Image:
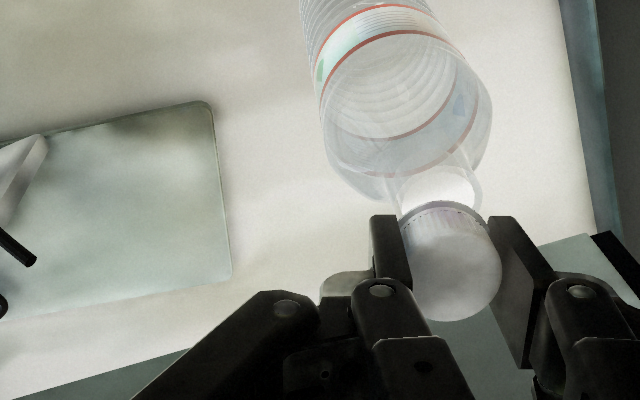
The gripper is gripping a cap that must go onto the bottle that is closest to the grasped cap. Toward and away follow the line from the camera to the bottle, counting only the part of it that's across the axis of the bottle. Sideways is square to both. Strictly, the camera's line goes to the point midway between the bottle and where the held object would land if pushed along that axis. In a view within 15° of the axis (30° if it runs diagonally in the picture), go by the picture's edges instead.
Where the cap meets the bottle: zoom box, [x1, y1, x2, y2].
[300, 100, 550, 350]
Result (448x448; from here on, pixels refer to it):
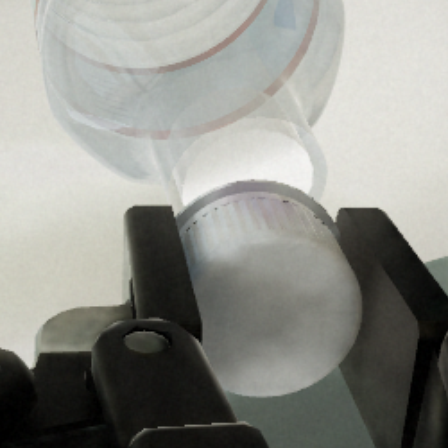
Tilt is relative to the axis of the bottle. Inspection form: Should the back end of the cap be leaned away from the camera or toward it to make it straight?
The back end should be leaned 14° away from the camera.
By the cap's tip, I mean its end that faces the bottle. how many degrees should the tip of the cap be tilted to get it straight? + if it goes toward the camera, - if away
+14°
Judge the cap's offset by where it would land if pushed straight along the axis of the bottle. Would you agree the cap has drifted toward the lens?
Yes
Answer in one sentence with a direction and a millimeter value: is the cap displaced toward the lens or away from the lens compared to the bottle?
It is displaced 6.3 mm toward the lens.
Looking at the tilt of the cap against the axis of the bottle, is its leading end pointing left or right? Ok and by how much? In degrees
0°
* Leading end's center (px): (248,264)
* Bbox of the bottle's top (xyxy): [181, 129, 313, 237]
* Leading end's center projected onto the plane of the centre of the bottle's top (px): (211,167)
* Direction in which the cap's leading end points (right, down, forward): [0.00, -0.38, 0.92]
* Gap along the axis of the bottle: 25.2 mm
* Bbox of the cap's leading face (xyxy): [155, 178, 342, 345]
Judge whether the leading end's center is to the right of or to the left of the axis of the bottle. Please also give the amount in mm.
Left, 4.4 mm
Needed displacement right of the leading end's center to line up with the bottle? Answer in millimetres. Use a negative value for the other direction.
+4.4
